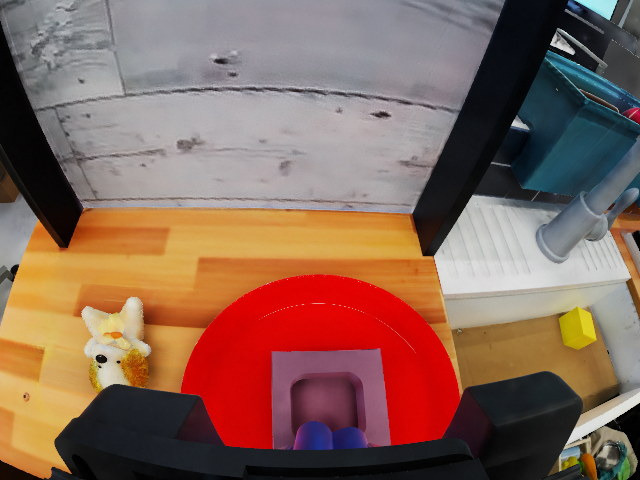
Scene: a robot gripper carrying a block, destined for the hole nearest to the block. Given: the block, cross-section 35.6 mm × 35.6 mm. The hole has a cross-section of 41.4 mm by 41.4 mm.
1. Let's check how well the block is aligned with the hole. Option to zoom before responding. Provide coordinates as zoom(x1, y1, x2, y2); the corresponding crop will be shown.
zoom(220, 310, 390, 480)
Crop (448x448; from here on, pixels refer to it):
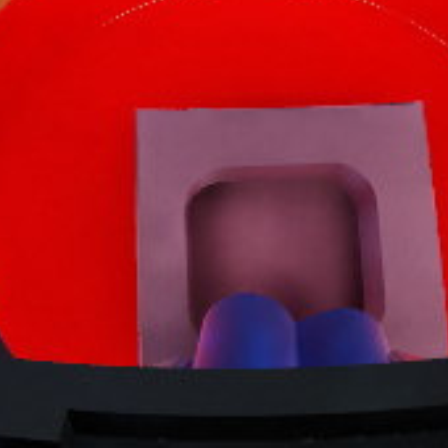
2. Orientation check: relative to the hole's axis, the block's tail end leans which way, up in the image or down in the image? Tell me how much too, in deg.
23° down
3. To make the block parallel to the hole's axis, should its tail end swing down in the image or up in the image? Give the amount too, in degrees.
23° up
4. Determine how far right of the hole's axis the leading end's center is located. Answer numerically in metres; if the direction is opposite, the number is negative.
-0.001
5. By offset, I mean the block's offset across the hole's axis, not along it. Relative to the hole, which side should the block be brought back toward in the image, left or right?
Right
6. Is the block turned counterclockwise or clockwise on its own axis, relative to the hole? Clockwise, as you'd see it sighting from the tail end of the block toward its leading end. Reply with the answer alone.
Clockwise
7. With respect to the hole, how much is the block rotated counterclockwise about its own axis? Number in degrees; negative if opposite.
-13
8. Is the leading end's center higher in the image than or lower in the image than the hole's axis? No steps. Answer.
Lower
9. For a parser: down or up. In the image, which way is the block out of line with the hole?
down
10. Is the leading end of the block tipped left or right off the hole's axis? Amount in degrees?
6° right
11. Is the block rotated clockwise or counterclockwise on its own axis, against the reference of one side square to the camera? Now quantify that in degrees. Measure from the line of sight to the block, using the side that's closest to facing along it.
13° clockwise
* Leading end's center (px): (284, 379)
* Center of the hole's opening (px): (285, 257)
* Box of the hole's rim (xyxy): [183, 159, 389, 357]
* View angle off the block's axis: 26°
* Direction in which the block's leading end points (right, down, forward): [0.01, 0.20, 0.98]
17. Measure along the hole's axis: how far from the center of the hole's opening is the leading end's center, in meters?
Can't tell exactly when looking along the axis: probably 0.002 to 0.022 m. A side view would settle it.
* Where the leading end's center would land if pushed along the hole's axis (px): (279, 377)
